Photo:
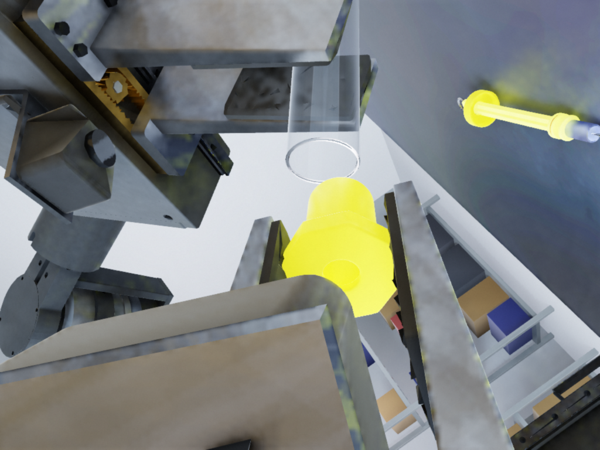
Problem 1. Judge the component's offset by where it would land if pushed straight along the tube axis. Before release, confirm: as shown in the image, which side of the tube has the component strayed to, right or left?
Right
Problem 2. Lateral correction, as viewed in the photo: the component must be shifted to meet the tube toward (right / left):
Left
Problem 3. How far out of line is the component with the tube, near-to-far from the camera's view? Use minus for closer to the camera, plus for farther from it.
+2 mm
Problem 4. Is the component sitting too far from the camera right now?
Yes
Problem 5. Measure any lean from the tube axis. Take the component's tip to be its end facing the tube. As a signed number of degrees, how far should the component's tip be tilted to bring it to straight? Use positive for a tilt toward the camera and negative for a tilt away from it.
+28°
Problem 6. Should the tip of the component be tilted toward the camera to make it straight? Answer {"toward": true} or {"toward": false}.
{"toward": true}
